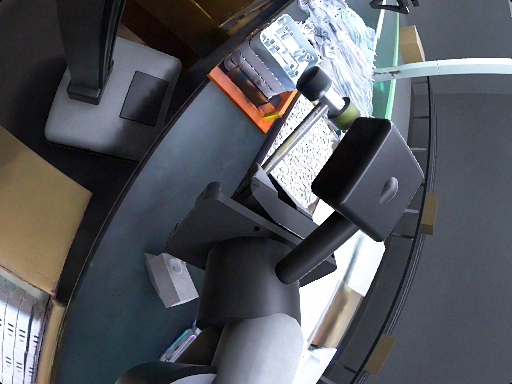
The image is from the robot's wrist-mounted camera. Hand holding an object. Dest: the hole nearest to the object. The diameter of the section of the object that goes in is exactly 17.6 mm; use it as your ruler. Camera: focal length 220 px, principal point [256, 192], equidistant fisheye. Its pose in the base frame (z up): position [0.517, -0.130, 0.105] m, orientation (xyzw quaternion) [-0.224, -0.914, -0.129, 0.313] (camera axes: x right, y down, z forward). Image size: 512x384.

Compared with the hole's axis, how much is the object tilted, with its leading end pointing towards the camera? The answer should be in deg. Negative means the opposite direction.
-20

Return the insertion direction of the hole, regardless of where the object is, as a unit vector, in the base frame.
[0.80, 0.22, -0.56]

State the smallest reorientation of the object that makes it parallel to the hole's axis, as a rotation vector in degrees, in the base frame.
[-9, -11, -17]

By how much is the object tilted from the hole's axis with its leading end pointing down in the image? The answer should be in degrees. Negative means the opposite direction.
12

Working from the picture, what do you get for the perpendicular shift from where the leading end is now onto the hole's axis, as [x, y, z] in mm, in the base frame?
[-0.3, -0.5, -0.5]

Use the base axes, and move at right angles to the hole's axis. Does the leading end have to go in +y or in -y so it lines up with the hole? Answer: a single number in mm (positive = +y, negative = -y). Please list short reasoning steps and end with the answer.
Move down in the image ≈ -0.7 mm, along [0.11, 0.87, 0.49]
Move away from the camera ≈ 0.3 mm, along [-0.59, 0.45, -0.67]
y: -0.7 × 0.87 + 0.3 × 0.45 = -0.5 mm
Answer: -0.5
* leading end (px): [183, 261]
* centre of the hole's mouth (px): [175, 265]
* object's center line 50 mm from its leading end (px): [201, 241]
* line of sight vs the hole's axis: 56 degrees
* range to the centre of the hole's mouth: 30.4 cm
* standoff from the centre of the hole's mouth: 14.2 mm
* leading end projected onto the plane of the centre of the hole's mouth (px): [175, 266]
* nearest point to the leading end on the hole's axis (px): [183, 261]
